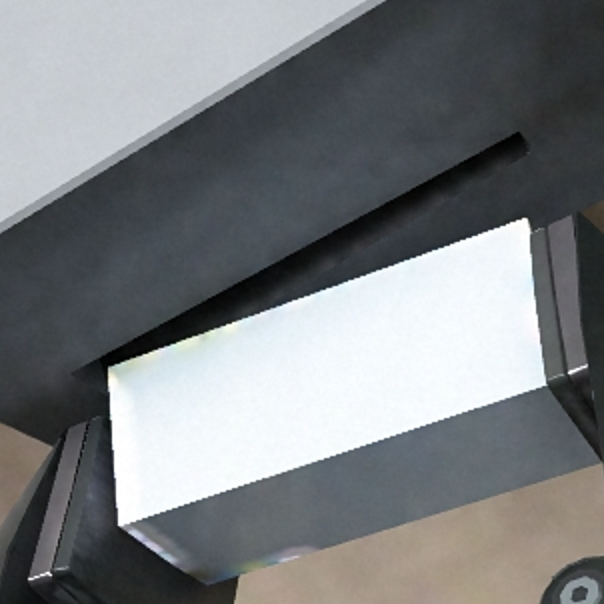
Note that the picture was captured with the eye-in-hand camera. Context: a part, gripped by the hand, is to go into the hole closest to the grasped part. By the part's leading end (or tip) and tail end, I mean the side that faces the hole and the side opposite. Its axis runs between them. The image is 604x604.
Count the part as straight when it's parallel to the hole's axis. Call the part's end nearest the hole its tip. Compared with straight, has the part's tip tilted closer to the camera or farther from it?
Farther from the camera.
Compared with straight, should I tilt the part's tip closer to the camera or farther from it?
Closer to the camera.
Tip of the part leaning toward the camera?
No
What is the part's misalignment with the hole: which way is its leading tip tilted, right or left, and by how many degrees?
Right, 11 degrees
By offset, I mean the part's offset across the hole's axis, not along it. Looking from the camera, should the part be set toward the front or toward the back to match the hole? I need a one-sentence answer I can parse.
It should be set toward the back.
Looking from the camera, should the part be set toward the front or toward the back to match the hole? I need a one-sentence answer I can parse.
It should be set toward the back.
